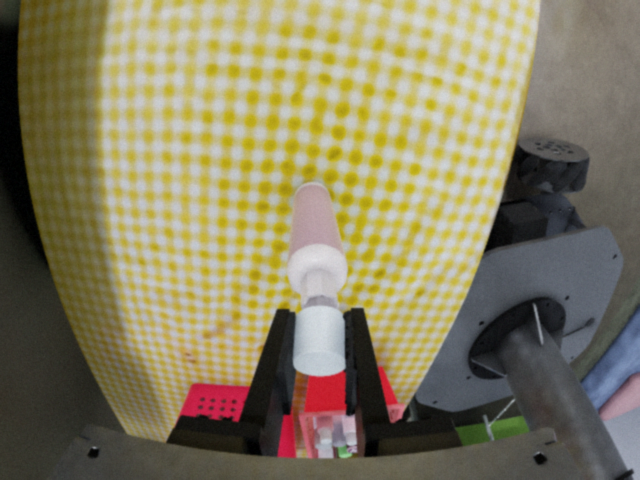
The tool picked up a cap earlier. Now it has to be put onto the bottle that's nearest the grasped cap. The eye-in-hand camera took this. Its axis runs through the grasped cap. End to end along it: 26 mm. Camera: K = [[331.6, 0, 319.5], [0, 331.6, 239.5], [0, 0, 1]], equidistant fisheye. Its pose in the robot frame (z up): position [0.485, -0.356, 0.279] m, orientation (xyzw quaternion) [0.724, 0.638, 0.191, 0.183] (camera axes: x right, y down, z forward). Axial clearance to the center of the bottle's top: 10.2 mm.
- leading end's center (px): (320, 320)
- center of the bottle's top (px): (320, 307)
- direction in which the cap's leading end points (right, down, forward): [0.01, -0.65, 0.76]
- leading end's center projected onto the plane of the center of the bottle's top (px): (319, 307)
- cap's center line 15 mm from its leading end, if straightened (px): (321, 342)
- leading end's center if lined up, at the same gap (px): (321, 320)

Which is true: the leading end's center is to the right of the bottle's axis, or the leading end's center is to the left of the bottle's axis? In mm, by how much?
0.3 mm left

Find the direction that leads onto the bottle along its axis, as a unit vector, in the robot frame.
[0.00, 0.00, -1.00]

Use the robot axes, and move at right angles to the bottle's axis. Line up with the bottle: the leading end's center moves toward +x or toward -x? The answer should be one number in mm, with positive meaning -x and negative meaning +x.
-0.2

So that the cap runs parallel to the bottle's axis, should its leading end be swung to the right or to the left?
left

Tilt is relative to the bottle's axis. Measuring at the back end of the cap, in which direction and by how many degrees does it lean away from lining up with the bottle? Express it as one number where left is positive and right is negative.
+3.5°

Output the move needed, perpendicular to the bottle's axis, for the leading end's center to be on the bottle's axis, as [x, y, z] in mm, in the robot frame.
[0.2, 0.3, 0.0]

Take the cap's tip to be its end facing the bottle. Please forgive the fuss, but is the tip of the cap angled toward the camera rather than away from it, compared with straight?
Yes

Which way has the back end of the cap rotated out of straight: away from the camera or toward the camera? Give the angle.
Away from the camera, 10.0°
